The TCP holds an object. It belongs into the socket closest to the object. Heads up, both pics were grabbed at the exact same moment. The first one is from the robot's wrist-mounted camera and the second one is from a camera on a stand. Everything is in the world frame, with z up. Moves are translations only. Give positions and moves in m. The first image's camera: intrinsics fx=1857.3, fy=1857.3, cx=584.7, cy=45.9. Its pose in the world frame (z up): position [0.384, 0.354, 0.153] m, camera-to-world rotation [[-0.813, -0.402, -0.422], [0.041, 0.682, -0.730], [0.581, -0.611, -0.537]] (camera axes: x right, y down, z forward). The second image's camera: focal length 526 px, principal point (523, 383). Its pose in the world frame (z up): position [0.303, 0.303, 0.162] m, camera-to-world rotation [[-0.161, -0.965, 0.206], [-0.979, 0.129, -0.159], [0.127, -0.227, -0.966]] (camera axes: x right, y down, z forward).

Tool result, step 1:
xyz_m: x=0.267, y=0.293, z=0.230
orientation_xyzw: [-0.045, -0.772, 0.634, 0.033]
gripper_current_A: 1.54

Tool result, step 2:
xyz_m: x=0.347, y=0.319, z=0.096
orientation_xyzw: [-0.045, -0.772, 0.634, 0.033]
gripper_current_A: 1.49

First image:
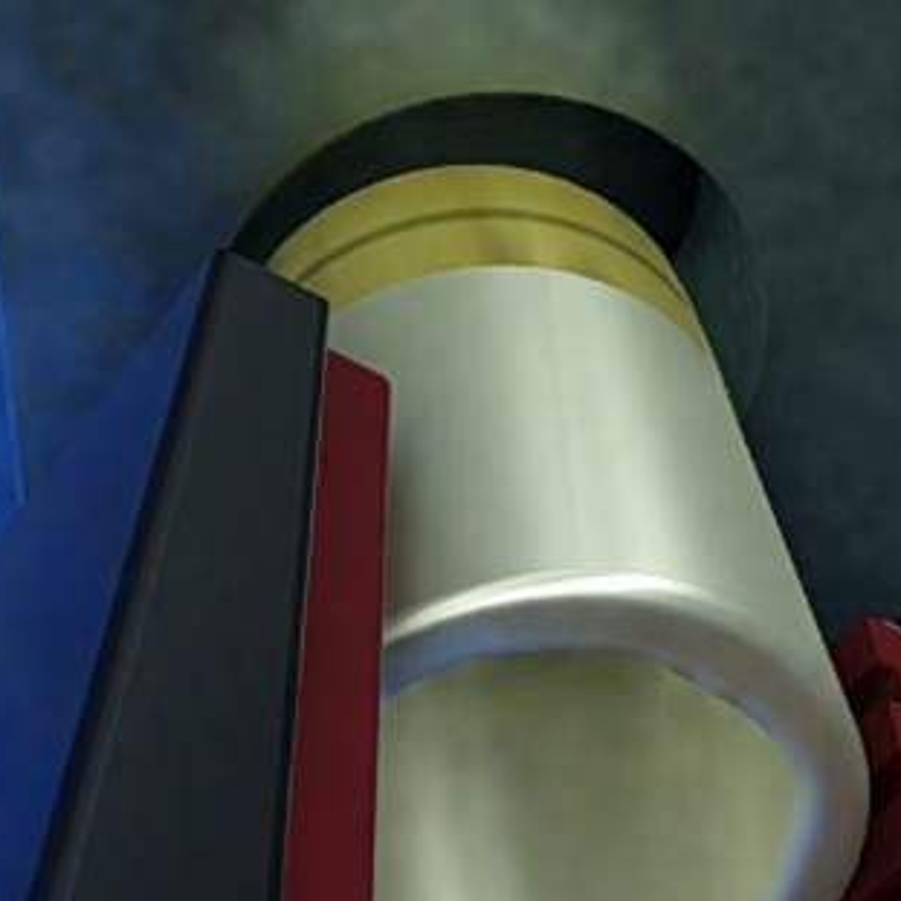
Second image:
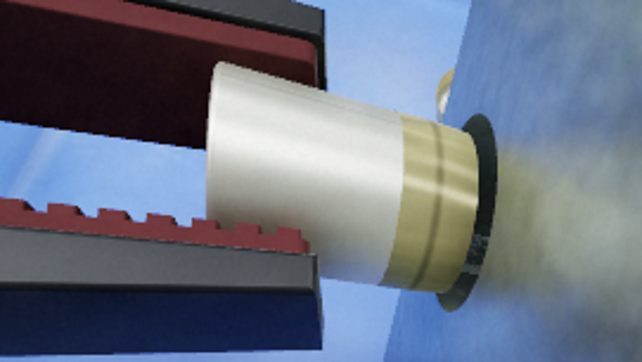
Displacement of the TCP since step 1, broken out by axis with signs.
x=0.080, y=0.026, z=-0.134

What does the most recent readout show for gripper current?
1.49 A

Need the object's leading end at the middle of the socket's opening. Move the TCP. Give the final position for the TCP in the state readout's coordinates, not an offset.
x=0.346, y=0.318, z=0.097
